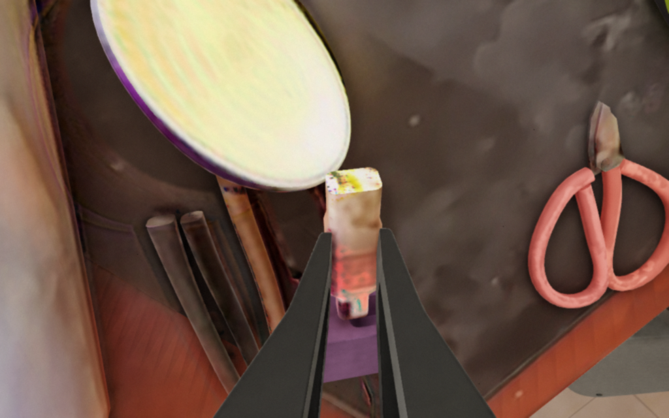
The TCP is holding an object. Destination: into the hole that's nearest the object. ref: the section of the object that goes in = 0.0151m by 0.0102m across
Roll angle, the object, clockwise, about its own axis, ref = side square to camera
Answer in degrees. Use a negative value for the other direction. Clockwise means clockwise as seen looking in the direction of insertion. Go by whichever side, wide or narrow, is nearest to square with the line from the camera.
-10
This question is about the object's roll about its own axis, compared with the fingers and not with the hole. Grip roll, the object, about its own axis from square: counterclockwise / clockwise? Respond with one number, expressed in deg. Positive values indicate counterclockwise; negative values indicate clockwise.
11
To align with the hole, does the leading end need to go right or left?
Right
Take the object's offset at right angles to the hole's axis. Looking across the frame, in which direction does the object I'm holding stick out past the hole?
To the left.
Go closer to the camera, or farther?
Farther.
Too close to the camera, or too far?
Too close.
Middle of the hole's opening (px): (371, 310)
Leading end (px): (351, 307)
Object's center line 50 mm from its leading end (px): (351, 203)
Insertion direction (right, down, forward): [0.03, 0.75, 0.66]
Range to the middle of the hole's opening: 17.9 cm
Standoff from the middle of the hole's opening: 7.2 mm
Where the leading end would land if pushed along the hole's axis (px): (351, 319)
